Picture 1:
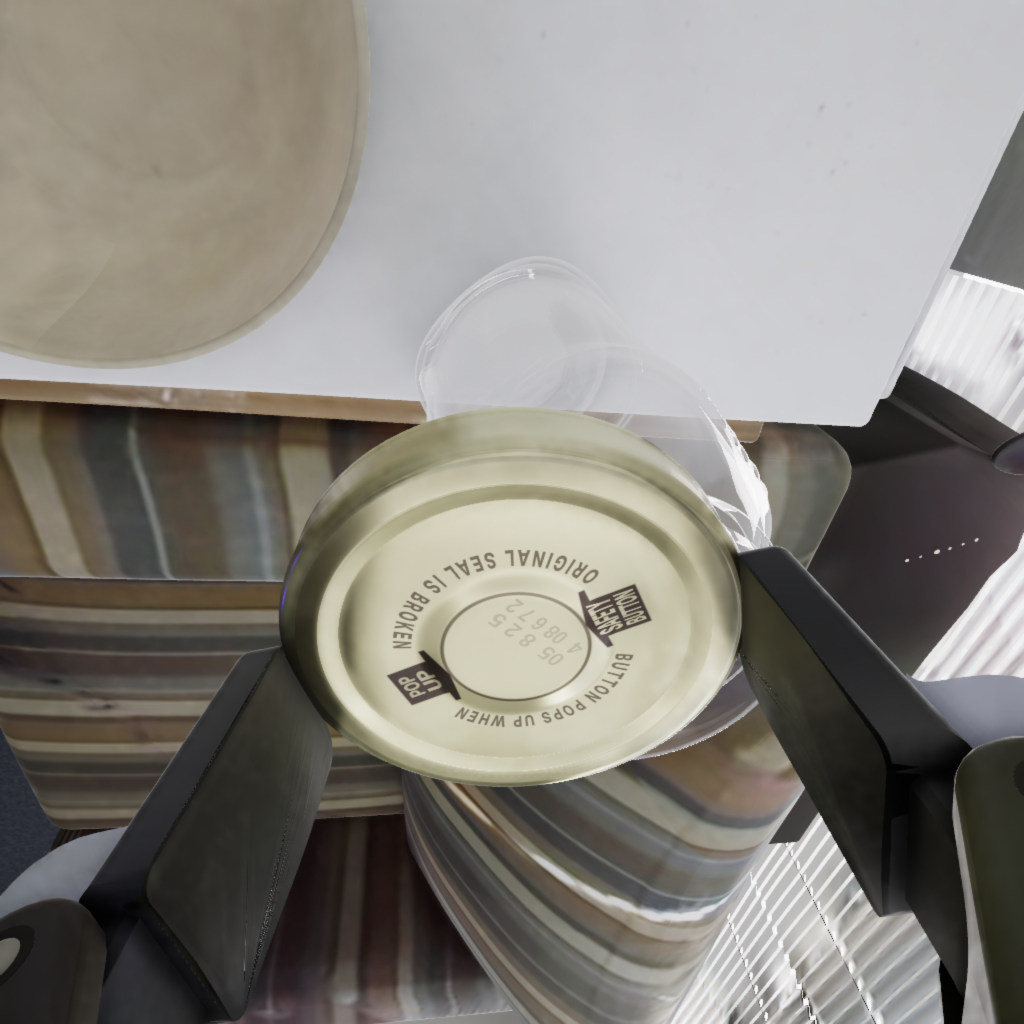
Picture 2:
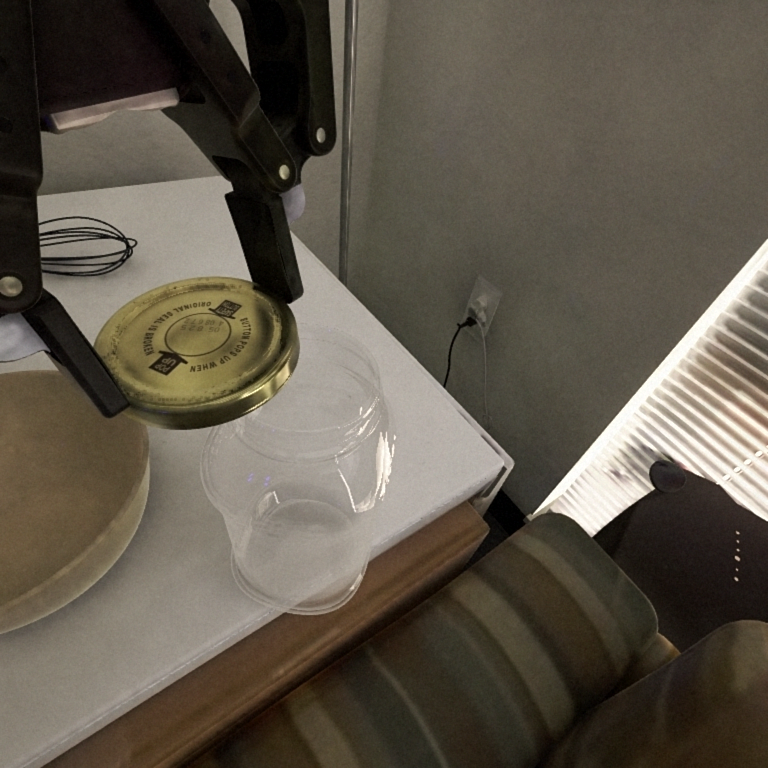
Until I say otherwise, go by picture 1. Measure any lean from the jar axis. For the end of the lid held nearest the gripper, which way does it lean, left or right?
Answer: left
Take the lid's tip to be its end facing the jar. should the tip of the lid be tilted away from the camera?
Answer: no
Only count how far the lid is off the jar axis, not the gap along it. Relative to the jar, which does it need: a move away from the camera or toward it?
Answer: away
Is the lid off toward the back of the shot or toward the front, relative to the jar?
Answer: Toward the front
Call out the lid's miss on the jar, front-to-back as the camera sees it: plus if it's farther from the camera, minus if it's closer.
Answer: -29.8 mm
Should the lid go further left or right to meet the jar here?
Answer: right
